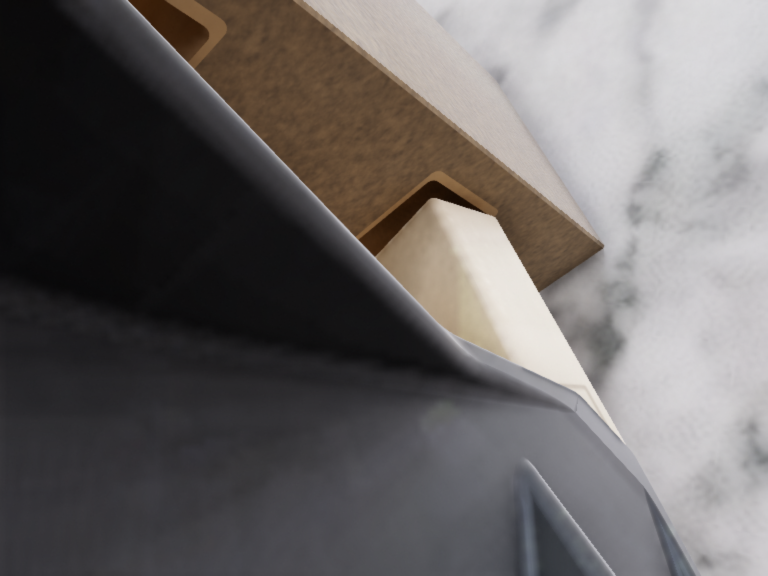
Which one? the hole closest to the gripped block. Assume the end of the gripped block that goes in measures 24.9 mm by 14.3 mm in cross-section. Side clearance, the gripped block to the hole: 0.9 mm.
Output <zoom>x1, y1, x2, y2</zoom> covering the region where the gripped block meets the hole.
<zoom>240, 20, 620, 400</zoom>
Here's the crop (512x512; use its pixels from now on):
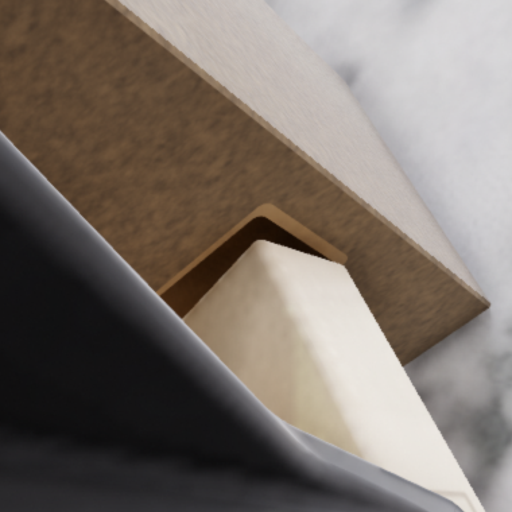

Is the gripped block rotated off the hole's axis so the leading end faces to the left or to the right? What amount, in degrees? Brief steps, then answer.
Leading end at (230, 323)
10 mm back along its center line: (263, 395)
If it were straight, that would be at (263, 396)
The difference has a component of 0.4 px to the right
At about 9.46 px/mm, that's 0.4 / 9.46 = 0.0 mm
Its back end leans asin(0.0 / 10) = 0° that way
So: 0°

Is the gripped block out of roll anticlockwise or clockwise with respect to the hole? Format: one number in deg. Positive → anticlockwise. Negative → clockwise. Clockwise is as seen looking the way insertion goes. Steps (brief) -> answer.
Across its leading end, its midline runs from (165, 388) to (303, 248)
Matched to the hole, that would run from (151, 385) to (316, 254)
So it's rolled about 11° anticlockwise
So: 11

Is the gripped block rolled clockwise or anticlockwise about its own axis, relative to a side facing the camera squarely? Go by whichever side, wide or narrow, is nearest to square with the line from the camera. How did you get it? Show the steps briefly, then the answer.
Across its leading end, its midline runs from (165, 388) to (303, 248)
Square to the camera, that would run from (129, 370) to (331, 275)
So it's rolled about 35° anticlockwise
So: Anticlockwise

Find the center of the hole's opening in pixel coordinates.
(209, 312)

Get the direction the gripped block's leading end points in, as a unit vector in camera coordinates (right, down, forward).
[-0.34, -0.79, 0.52]

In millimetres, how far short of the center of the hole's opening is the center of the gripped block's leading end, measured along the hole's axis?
2.3 mm

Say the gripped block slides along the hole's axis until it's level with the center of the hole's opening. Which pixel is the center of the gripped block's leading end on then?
(222, 307)
